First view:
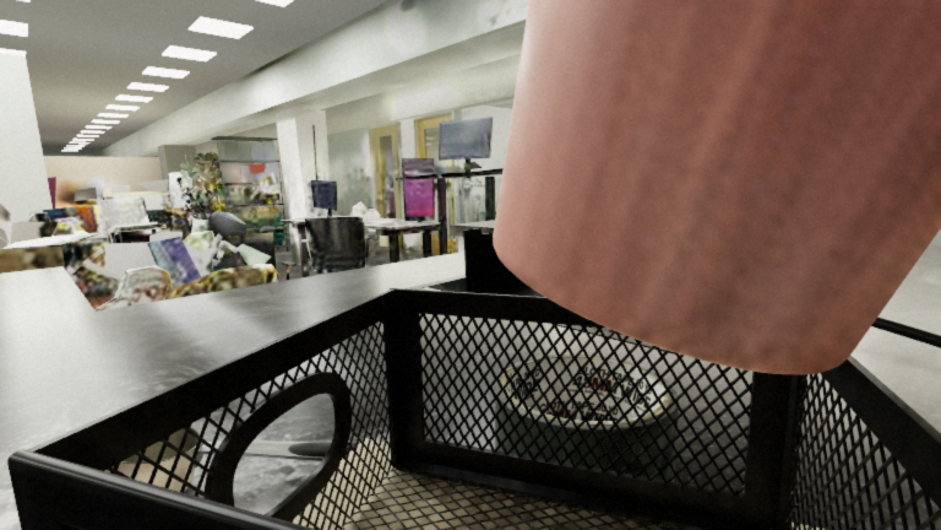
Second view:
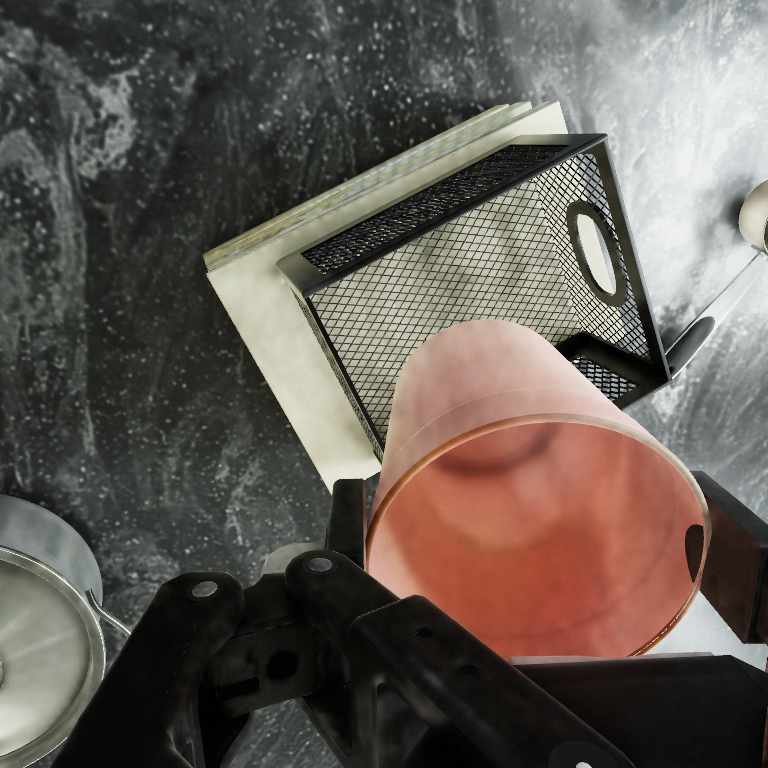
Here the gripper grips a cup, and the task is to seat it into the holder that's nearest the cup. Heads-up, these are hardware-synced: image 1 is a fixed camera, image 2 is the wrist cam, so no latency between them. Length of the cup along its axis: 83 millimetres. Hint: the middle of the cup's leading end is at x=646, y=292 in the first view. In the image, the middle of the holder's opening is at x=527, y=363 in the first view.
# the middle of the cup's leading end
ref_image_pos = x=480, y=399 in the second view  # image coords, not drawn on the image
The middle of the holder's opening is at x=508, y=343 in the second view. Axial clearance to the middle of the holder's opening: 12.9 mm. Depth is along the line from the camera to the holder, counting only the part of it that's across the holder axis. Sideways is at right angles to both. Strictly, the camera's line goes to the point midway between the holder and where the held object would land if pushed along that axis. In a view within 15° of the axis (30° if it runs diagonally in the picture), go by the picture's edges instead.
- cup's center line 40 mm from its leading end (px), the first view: x=737, y=48
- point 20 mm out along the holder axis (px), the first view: x=527, y=254
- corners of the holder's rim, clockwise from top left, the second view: x=307, y=296, x=603, y=140, x=669, y=381, x=423, y=523
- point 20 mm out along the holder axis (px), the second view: x=536, y=360
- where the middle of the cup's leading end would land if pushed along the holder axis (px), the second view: x=465, y=386
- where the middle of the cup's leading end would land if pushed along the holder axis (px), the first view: x=643, y=362
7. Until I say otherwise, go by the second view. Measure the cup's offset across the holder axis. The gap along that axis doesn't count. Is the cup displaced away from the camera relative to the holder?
No
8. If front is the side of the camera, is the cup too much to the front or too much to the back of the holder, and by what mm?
Too much to the front, 4.0 mm.
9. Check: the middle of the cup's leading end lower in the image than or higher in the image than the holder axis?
lower
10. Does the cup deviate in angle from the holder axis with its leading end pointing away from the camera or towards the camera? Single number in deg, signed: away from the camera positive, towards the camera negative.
9
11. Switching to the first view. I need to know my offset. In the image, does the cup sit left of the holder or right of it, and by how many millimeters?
Right of it, 20.3 mm
